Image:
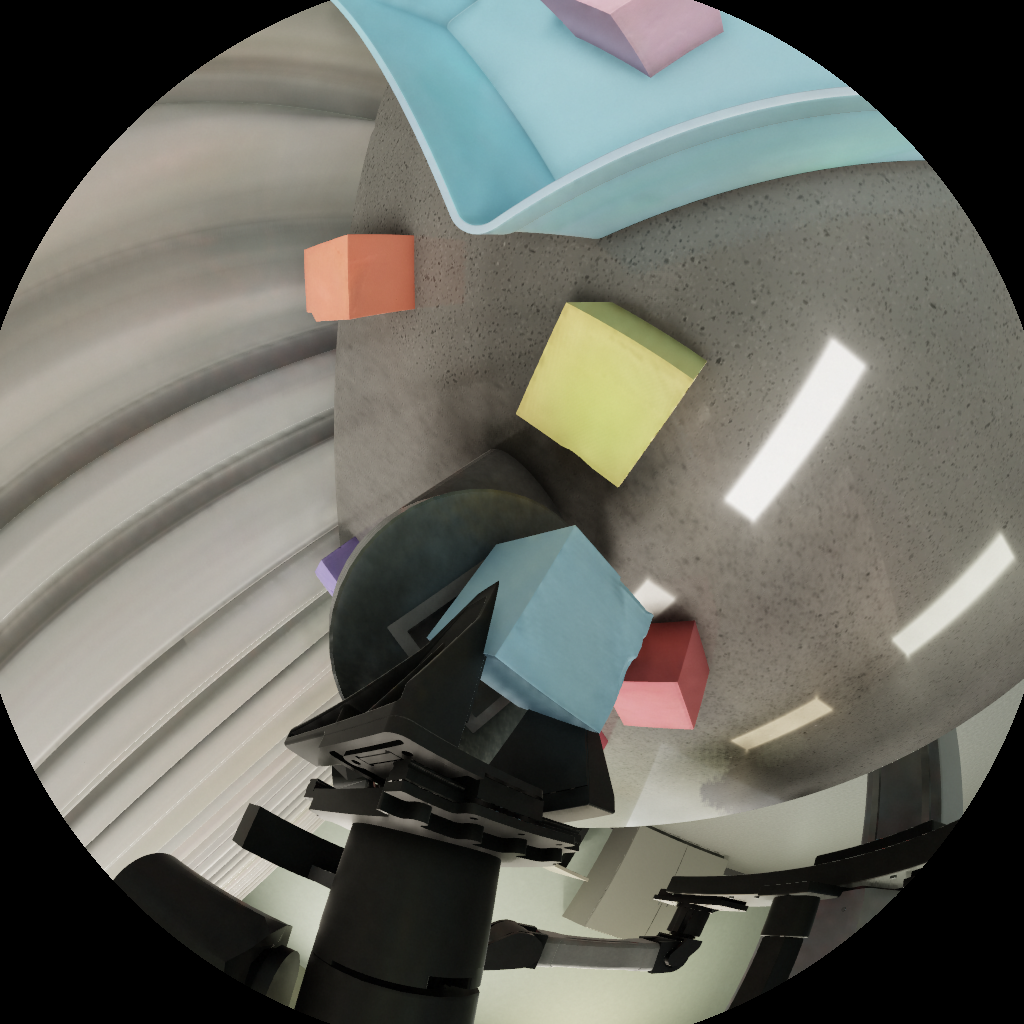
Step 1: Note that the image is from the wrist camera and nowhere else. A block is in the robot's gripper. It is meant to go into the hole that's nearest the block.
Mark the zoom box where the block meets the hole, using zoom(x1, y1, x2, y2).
zoom(350, 470, 670, 790)
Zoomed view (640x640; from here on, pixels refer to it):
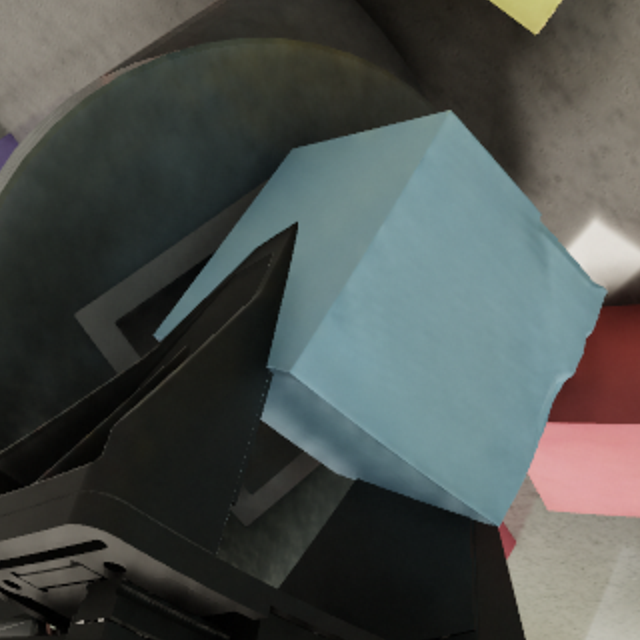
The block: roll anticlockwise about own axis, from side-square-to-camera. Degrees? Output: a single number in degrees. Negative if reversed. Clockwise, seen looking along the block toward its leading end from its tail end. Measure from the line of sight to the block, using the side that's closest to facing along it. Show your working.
Across its leading end, its midline runs from (249, 411) to (368, 226)
Square to the camera, that would run from (300, 429) to (323, 201)
So it's rolled about 31° clockwise
=> -31
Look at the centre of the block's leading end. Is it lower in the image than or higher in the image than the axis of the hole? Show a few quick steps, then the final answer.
Leading end at (312, 315), hole at (276, 347)
Gap along the axis ≈ 8.5 mm
Pushed straight in, it lands at (297, 307)
Its miss has a component of 36.8 px toward the top of the picture
Scale that way ≈ 3.56 px/mm
Offset = 36.8 / 3.56 = 10.3 mm
=> higher
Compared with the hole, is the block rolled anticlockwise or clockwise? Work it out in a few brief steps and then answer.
Across its leading end, its midline runs from (249, 411) to (368, 226)
Matched to the hole, that would run from (230, 392) to (383, 244)
So it's rolled about 14° anticlockwise
=> anticlockwise
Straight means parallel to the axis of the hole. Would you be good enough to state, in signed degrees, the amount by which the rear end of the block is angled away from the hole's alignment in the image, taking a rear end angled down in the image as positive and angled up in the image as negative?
-10°
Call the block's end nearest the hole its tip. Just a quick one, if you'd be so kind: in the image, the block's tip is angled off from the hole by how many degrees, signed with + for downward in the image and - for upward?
+10°
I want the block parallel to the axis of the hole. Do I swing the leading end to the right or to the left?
right
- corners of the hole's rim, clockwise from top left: (114, 322), (304, 184), (410, 361), (250, 495)
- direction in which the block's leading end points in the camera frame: [-0.56, 0.20, 0.80]
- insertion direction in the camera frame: [-0.46, 0.04, 0.89]
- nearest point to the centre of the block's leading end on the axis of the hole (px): (289, 356)
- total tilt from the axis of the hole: 12°
